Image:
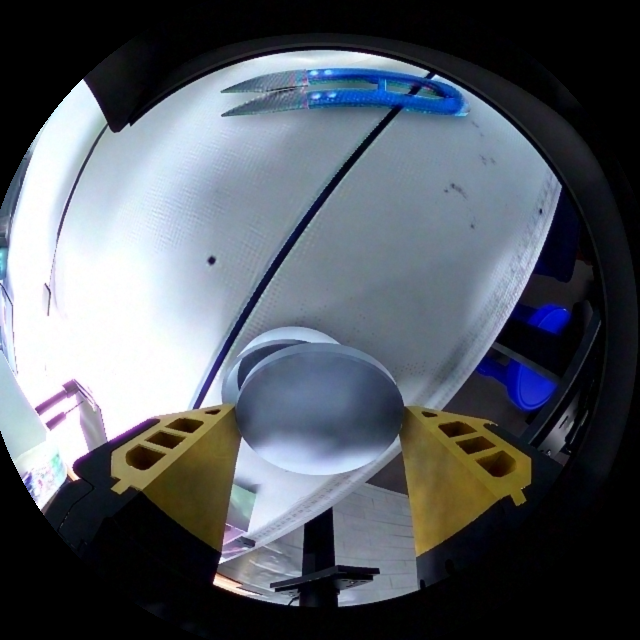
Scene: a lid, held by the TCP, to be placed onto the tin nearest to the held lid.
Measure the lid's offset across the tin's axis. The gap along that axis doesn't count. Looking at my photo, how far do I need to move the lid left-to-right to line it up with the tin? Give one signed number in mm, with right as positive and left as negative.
-12.3 mm
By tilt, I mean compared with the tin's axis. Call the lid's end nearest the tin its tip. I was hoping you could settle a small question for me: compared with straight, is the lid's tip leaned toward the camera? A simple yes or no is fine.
Yes
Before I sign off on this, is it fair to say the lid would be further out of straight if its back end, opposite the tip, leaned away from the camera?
Yes
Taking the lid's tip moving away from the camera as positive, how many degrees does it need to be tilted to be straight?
5.3°
